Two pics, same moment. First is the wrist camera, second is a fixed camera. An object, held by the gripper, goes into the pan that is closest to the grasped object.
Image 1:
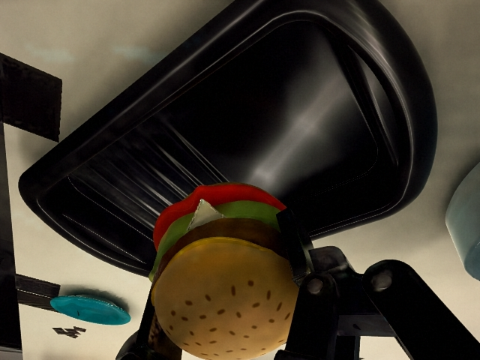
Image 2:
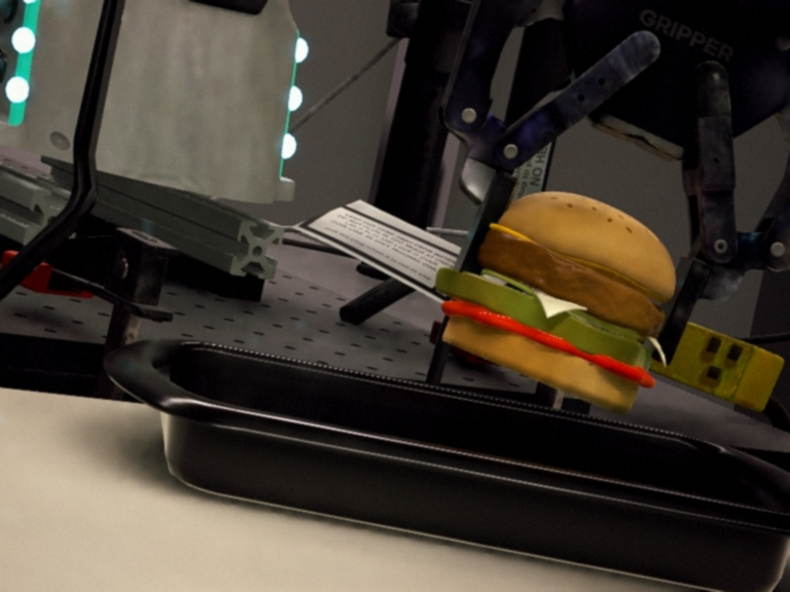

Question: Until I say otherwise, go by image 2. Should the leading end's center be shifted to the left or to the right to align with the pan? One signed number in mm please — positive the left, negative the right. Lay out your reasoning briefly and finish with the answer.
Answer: Leading end at [532, 378], pan at [476, 423]
Gap along the axis ≈ 20.6 mm
Pushed straight in, it lands at [519, 437]
Its miss has a component of 44.9 px to the right
Scale that way ≈ 2.91 px/mm
Offset = 44.9 / 2.91 = 15.4 mm
Answer: 15.4
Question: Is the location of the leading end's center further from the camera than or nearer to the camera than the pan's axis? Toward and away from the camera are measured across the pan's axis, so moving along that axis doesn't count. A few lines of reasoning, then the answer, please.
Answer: Image 2: leading end at [532, 378], pan at [476, 423]
Image 1: leading end at [230, 230], pan at [205, 202]
Let g be the gap along the axis, d the offset away from image 2's camera, and s the offset to the right in image 2
s ≈ 15.4 mm
In image 2 it looks 19.3 mm out along the axis: 0.99 g + 0.14 d = 19.3
In image 1 it looks 13.7 mm out along the axis: 0.75 g - 0.53 d - 0.4 s = 13.7
Solving: g = 20.7 mm, d = -8.2 mm
Answer: nearer
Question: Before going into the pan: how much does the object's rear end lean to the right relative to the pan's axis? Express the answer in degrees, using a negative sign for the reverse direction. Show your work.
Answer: Leading end at [532, 378]
50 mm back along its center line: [589, 244]
If it were straight, that would be at [565, 236]
The difference has a component of 25.7 px to the right
At about 2.94 px/mm, that's 25.7 / 2.94 = 8.7 mm
Its rear end leans asin(8.7 / 50) = 10° that way, so its leading end points to the left
Answer: 10
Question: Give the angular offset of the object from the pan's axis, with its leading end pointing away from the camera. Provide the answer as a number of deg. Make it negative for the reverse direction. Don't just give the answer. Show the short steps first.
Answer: If it were straight, the object would be seen about 83° from end-on
It's seen about 90° from end-on
Its rear end leans 90 - 83 = 7° further from the camera, so its leading end points nearer to the camera
Answer: -7
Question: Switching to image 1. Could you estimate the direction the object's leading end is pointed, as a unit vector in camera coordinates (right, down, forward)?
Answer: [-0.05, -0.54, 0.84]
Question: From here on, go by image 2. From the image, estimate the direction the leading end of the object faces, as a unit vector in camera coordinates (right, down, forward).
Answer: [-0.39, 0.92, -0.01]
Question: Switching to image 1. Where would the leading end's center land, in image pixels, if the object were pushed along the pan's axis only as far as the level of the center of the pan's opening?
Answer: [233, 204]
